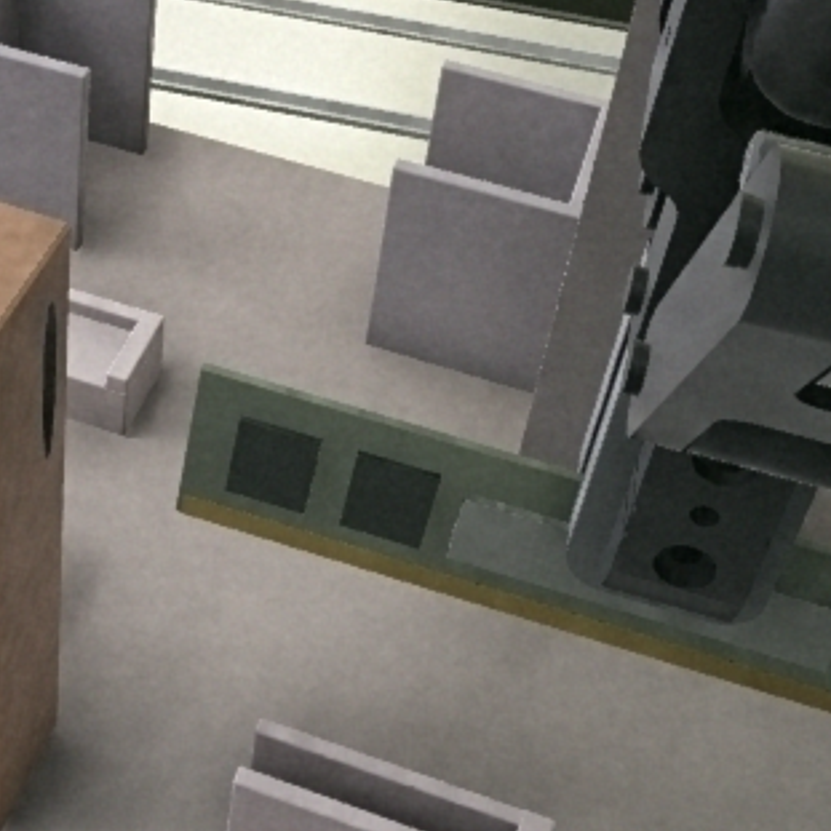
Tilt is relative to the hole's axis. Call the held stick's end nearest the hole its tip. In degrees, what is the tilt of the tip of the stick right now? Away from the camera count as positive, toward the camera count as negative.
-6°

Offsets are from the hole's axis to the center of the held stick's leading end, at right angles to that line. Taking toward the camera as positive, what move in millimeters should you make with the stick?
4 mm

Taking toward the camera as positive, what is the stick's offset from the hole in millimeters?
-4 mm

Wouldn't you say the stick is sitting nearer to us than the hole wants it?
No

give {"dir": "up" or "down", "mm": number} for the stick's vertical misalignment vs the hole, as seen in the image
{"dir": "down", "mm": 1}
